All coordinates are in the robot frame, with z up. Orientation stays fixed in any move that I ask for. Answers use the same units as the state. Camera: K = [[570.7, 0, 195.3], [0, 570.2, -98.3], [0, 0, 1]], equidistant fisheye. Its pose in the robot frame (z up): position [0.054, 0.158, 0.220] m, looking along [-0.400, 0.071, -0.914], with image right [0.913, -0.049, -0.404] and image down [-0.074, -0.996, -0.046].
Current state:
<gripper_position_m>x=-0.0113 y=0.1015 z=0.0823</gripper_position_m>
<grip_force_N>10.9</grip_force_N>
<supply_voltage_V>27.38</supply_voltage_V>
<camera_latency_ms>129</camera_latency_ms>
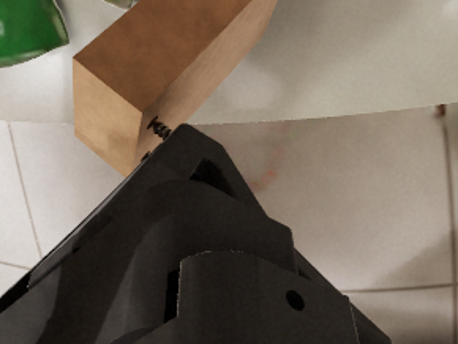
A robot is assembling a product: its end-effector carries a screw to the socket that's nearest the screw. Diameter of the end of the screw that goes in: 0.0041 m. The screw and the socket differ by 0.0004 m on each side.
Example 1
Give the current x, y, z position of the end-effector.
x=-0.0113 y=0.1015 z=0.0823
